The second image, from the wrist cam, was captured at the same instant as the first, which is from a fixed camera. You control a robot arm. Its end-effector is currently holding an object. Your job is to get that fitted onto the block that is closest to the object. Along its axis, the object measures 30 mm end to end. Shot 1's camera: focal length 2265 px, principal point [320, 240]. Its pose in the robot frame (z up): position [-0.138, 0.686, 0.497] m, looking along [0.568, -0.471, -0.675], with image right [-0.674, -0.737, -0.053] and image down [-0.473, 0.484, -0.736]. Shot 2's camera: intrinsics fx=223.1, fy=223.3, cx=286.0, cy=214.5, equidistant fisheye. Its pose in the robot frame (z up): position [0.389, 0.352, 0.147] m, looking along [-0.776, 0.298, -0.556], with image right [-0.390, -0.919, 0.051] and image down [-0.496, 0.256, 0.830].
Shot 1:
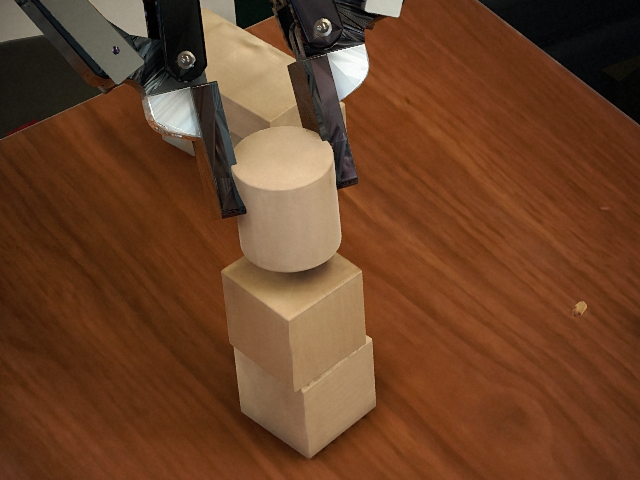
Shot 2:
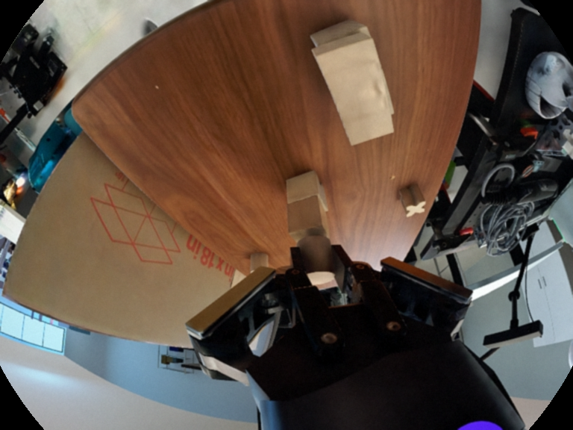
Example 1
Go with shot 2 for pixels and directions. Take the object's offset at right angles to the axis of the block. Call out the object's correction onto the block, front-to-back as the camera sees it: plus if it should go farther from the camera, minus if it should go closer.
+2.6 mm

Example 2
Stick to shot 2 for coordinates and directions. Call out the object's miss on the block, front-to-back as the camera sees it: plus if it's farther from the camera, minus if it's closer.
-2.6 mm

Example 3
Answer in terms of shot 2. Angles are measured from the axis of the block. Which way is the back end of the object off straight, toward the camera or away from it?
Toward the camera, by 3°.

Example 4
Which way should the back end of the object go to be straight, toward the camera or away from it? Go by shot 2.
Away from the camera, by 3°.

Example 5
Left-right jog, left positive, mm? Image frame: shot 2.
1.8 mm

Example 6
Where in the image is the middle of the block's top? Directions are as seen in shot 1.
[291, 269]

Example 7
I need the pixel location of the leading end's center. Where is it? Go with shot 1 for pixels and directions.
[291, 240]

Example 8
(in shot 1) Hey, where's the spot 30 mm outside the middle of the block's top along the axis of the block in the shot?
[284, 189]

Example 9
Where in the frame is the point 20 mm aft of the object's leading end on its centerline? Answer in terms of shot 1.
[285, 185]

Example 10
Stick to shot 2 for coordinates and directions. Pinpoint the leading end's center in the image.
[313, 244]

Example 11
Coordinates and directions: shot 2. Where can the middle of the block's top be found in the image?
[310, 236]

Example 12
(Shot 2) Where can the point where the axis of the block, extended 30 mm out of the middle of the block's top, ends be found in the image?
[314, 270]

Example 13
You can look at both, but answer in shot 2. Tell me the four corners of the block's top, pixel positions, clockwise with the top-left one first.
[287, 233], [322, 224], [330, 239], [300, 247]

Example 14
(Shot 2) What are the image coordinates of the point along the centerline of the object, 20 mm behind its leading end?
[316, 266]

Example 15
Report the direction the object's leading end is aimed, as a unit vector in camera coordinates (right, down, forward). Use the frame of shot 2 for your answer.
[-0.05, -0.80, 0.60]

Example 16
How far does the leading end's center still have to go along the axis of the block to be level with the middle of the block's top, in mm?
8.3 mm

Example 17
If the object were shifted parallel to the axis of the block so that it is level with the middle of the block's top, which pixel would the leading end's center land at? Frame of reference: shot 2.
[312, 235]

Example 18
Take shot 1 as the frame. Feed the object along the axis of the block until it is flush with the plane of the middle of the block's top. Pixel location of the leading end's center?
[292, 262]
